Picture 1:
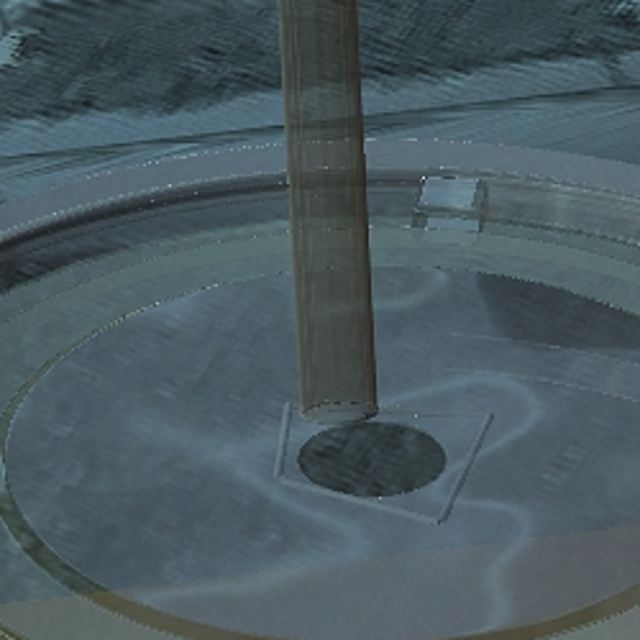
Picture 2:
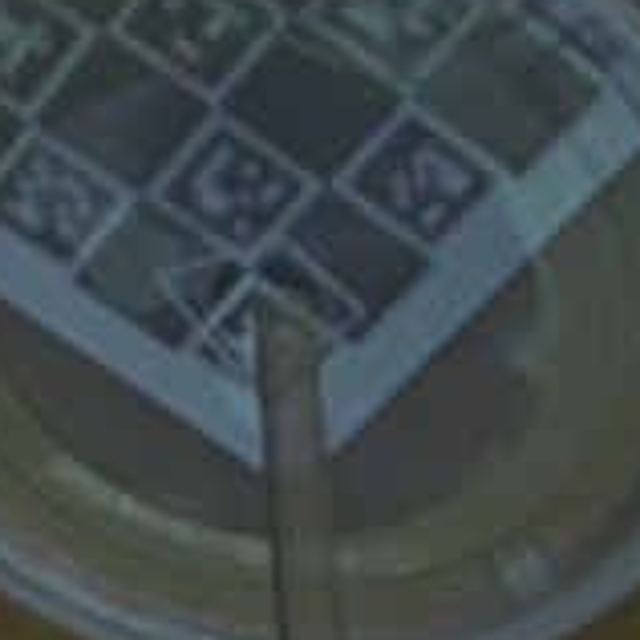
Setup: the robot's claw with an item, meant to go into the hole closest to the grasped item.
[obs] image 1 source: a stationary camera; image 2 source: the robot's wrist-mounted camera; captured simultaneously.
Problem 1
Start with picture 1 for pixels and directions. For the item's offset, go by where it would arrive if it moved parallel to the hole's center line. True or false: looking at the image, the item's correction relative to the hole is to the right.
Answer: True
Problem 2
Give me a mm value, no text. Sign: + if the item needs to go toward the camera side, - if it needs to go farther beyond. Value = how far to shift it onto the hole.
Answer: 1.4
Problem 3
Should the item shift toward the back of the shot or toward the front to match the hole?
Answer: Toward the front
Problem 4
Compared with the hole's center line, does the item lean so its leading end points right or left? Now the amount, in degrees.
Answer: 0.7° right
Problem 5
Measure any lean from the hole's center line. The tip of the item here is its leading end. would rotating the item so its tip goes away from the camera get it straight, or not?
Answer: yes
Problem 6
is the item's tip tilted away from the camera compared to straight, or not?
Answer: no
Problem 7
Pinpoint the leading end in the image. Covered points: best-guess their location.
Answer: [339, 413]
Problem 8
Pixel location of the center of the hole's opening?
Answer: [392, 452]
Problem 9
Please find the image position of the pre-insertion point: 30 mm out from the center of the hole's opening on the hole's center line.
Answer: [379, 97]
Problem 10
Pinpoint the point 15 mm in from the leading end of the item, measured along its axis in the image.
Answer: [329, 221]
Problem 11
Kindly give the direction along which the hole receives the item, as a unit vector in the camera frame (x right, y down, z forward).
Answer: [0.04, 0.86, 0.50]
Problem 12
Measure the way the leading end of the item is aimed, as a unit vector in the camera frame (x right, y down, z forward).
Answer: [0.05, 0.96, 0.28]
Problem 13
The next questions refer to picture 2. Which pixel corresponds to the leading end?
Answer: [282, 311]
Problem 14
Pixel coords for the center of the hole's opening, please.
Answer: [251, 313]
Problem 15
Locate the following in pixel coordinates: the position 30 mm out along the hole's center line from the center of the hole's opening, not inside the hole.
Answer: [201, 478]
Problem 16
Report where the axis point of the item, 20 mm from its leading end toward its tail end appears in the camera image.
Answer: [294, 443]
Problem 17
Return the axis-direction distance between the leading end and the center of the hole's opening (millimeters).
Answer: 2.8
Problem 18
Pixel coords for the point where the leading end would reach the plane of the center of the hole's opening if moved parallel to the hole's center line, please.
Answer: [286, 297]
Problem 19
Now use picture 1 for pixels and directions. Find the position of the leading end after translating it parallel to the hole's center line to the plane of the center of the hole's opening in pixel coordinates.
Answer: [340, 445]
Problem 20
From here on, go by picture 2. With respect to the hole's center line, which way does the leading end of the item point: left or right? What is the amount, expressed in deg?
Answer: 12.9° left
